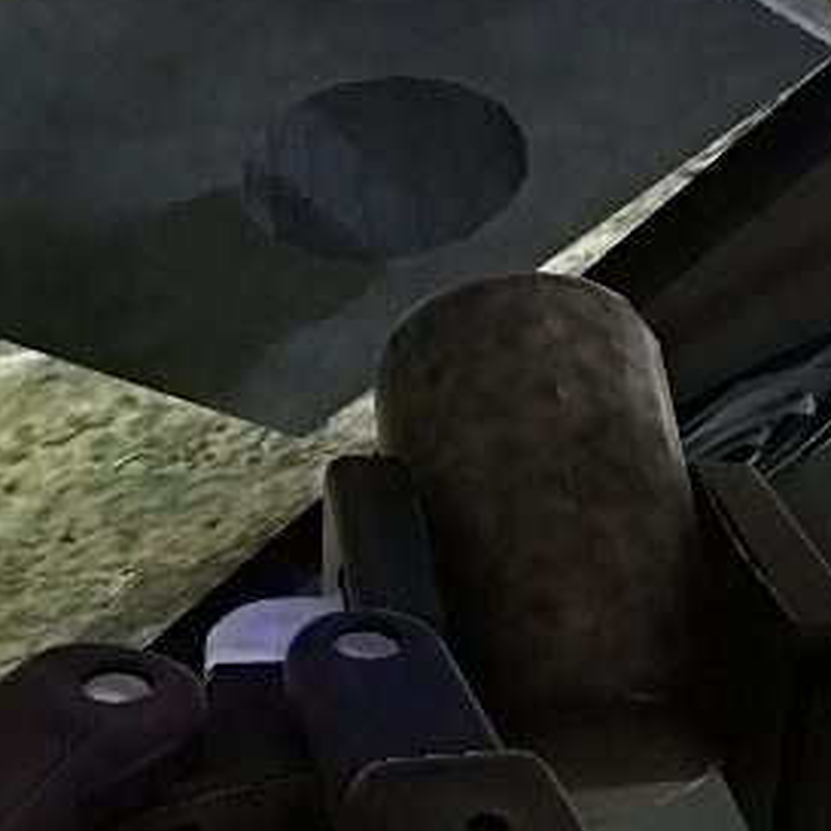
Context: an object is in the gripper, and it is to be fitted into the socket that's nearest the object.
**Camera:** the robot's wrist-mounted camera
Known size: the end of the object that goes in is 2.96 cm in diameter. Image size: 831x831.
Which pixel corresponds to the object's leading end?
[510, 342]
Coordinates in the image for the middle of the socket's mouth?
[383, 174]
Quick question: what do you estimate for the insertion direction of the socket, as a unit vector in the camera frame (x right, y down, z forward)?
[-0.07, -0.84, 0.54]
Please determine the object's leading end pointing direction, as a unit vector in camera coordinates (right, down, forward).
[-0.04, -0.82, 0.57]
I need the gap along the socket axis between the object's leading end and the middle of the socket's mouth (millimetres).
23.5 mm
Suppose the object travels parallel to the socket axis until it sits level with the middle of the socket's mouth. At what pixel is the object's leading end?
[481, 167]
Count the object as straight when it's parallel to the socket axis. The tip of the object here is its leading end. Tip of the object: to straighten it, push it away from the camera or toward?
Toward
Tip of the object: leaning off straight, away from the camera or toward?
Away
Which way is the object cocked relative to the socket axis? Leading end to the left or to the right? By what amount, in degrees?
right, 1°
